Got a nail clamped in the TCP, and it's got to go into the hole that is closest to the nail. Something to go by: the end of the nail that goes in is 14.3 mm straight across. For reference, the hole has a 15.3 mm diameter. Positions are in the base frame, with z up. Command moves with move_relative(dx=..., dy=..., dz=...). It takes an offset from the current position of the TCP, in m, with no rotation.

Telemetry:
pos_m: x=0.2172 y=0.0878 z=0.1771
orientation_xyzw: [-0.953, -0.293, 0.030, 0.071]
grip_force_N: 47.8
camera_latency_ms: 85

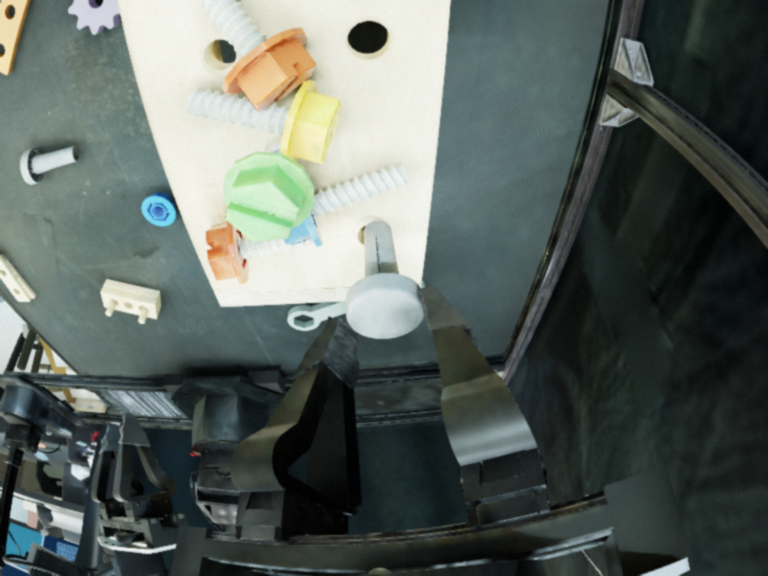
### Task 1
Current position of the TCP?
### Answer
x=0.2172 y=0.0878 z=0.1771
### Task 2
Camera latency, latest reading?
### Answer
85 ms
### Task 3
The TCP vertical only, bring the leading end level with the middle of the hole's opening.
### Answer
move_relative(dx=0.0000, dy=0.0000, dz=-0.0007)
